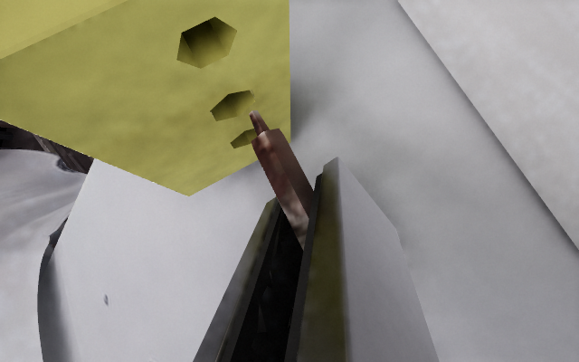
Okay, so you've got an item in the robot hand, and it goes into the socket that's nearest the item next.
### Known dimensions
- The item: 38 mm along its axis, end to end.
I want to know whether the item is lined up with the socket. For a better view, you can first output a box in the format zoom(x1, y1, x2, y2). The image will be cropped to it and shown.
zoom(140, 20, 340, 220)
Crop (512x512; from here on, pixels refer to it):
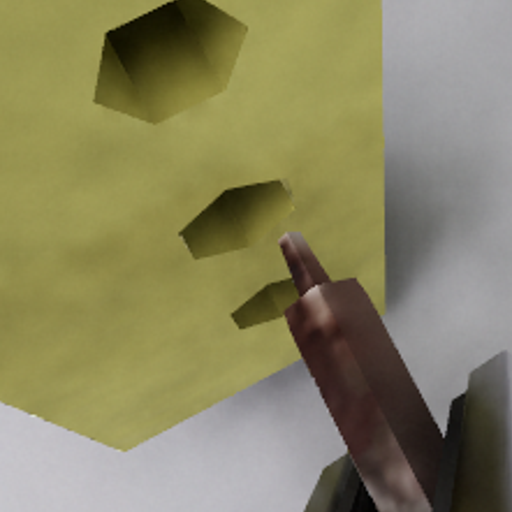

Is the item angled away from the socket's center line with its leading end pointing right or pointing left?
Right

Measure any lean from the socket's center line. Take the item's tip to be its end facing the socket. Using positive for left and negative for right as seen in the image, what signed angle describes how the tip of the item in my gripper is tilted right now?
-2°

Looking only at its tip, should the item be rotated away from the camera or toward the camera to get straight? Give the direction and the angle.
Toward the camera, 5°

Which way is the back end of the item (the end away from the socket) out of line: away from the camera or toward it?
Toward it

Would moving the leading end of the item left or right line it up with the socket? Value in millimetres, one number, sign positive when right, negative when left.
-3.0

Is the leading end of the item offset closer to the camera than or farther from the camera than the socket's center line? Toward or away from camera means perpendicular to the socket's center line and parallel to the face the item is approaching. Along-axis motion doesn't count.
Farther

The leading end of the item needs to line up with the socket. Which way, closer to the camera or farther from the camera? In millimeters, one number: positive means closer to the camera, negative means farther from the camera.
3.9

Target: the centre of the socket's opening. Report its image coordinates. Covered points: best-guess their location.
(239, 220)

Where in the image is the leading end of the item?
(289, 238)

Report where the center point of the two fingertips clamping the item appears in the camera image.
(485, 507)

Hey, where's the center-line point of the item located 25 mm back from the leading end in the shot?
(415, 486)

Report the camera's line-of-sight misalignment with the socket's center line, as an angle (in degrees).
63°

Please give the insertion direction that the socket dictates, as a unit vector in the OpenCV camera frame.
[-0.48, -0.86, 0.17]

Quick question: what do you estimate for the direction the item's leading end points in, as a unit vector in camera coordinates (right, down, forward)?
[-0.44, -0.86, 0.25]

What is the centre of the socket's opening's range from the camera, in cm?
6.9 cm

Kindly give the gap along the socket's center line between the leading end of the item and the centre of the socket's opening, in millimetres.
1.9 mm

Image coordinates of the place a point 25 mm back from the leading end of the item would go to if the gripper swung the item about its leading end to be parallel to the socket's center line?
(427, 483)

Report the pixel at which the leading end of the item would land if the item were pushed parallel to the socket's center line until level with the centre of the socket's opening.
(279, 221)

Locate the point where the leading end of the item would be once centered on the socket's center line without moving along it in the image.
(249, 238)
